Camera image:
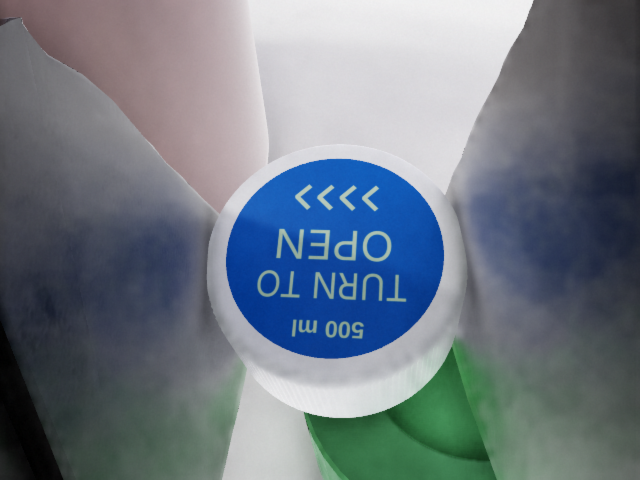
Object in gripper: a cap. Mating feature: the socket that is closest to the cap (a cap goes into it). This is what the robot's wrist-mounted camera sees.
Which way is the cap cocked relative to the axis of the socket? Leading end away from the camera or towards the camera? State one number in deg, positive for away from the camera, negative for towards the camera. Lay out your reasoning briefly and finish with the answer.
If it were straight, the cap would be seen about 41° from end-on
It's seen about 20° from end-on
Its tail end leans 41 - 20 = 21° towards the camera, so its leading end points away from the camera
Answer: 21
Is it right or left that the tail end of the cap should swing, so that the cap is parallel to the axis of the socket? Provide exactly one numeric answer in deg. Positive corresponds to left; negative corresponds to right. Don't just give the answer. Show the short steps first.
Leading end at [343, 302]
10 mm back along its center line: [337, 274]
If it were straight, that would be at [334, 249]
The difference has a component of 3.8 px right
At about 8.19 px/mm, that's 3.8 / 8.19 = 0.5 mm
Its tail end leans asin(0.5 / 10) = 3° that way, so its leading end points left
Answer: 3
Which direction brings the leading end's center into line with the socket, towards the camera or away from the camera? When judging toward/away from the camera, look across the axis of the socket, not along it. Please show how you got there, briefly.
Leading end at [343, 302], socket at [476, 361]
Gap along the axis ≈ 17.4 mm
Pushed straight in, it lands at [355, 378]
Its miss has a component of 11.3 px towards the camera
Scale that way ≈ 5.58 px/mm
Offset = 11.3 / 5.58 = 2.0 mm
Answer: away
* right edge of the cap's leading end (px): [458, 298]
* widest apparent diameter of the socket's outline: 223 px
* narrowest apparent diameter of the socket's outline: 178 px
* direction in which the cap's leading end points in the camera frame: [0.09, 0.42, 0.90]
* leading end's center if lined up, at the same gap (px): [479, 283]
